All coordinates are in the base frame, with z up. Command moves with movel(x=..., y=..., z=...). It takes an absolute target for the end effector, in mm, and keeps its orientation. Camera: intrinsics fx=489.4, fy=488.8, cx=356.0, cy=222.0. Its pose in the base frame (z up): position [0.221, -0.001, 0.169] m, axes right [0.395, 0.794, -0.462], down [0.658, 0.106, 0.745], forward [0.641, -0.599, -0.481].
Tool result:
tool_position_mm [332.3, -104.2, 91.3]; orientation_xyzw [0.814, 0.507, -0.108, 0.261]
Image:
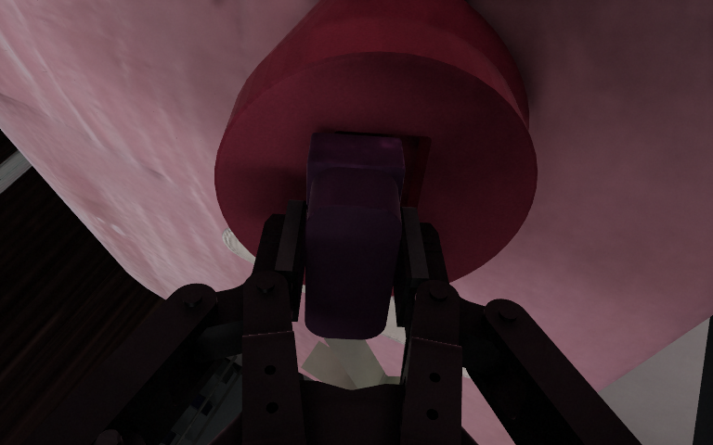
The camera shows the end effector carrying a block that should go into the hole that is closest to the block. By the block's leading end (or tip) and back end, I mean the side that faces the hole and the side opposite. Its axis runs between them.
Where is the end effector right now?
[332.3, -104.2, 91.3]
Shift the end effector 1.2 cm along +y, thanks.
movel(x=332.3, y=-92.2, z=91.3)
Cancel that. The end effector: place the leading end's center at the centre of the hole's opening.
movel(x=339.8, y=-101.9, z=81.4)
